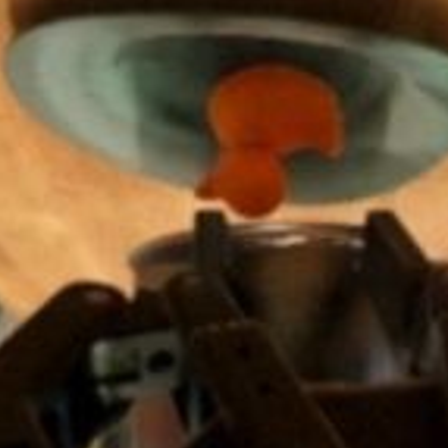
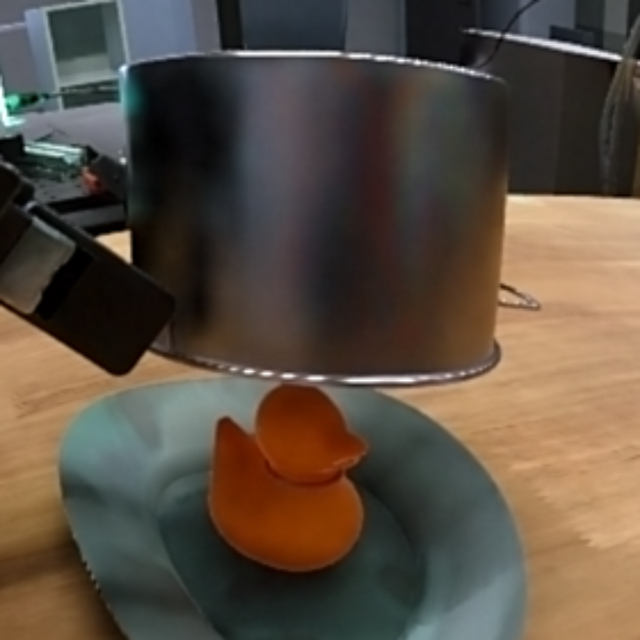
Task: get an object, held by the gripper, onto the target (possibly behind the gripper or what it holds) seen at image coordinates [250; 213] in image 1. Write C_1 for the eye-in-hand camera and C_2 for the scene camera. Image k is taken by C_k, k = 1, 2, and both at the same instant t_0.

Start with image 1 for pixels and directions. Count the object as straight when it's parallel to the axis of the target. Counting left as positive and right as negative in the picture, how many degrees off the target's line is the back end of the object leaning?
-7°

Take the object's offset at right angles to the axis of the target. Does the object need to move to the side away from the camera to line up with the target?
No

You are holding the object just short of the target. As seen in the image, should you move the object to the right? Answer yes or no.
No

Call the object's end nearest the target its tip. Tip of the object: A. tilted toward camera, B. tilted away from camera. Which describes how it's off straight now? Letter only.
A

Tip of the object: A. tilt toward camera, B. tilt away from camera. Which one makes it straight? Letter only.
B

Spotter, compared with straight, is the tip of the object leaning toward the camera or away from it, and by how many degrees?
Toward the camera, 5°
